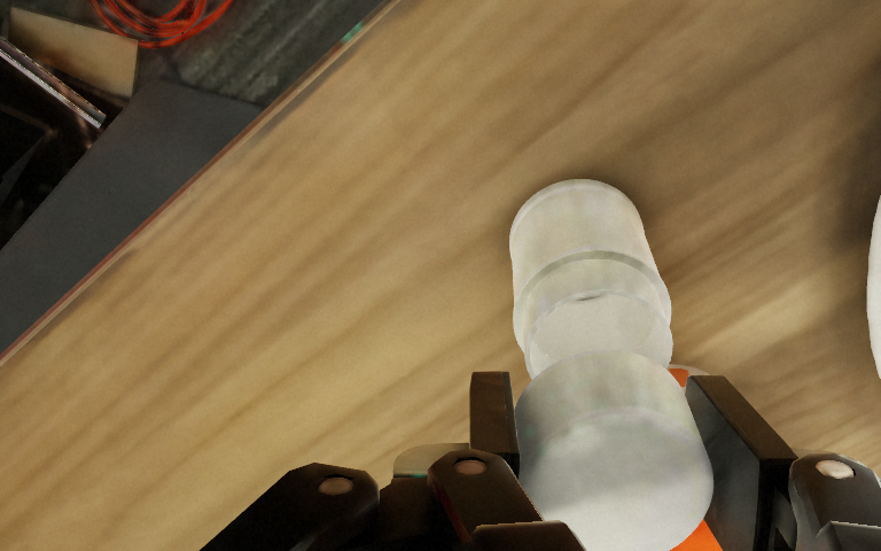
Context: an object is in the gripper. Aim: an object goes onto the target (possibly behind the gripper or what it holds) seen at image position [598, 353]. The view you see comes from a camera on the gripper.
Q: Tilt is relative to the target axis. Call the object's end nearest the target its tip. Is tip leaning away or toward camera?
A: away
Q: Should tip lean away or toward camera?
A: toward
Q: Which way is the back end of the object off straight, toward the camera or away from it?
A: Toward the camera, by 3.8°.
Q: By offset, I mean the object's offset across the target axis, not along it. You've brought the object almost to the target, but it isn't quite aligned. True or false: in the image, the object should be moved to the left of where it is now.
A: False
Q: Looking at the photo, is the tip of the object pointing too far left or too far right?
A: It's pointing too far left.
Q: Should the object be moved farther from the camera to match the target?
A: No
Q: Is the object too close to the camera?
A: No.
